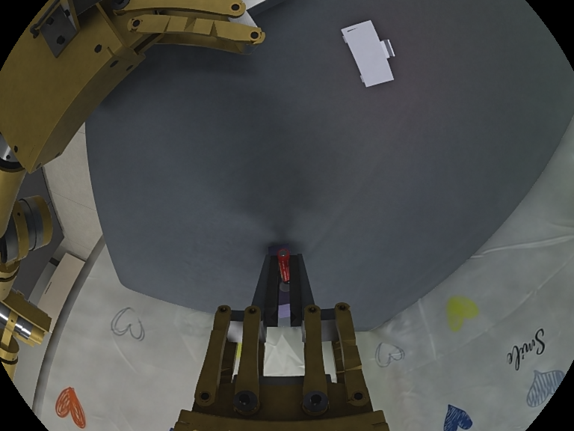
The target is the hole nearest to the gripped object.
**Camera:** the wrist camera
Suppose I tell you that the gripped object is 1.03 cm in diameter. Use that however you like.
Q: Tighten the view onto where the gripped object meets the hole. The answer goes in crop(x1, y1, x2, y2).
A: crop(240, 220, 340, 320)
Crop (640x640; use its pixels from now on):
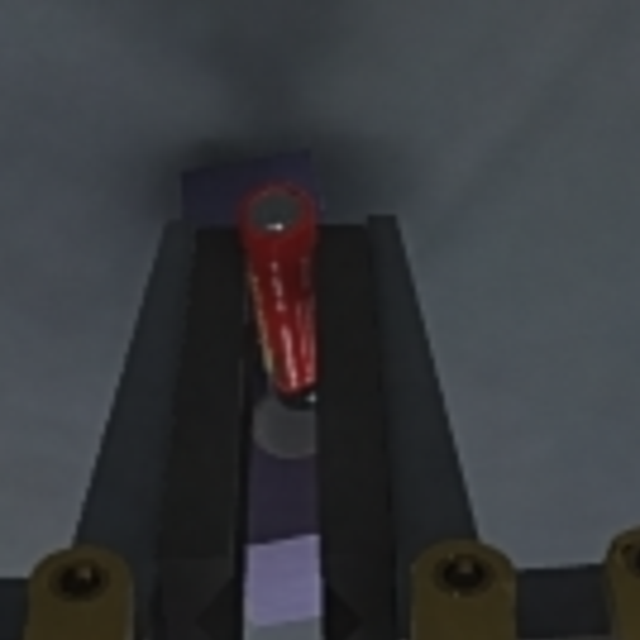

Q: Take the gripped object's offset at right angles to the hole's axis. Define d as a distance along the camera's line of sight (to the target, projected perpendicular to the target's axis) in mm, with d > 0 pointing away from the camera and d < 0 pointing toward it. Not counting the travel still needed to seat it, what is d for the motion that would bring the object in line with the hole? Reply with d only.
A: -5.0

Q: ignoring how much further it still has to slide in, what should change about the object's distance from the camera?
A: make it closer

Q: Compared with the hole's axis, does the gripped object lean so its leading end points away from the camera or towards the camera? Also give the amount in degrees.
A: Towards, 1°
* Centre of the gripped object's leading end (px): (303, 388)
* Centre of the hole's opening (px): (293, 421)
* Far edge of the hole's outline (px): (288, 391)
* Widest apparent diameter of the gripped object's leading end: 64 px
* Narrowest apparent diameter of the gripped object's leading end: 53 px
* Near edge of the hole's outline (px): (298, 452)
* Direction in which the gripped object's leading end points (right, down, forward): [0.09, 0.76, 0.64]
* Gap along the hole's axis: 1.2 mm
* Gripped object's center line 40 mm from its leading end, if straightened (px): (279, 234)
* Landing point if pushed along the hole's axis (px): (303, 392)
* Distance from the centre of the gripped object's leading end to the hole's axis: 5.6 mm
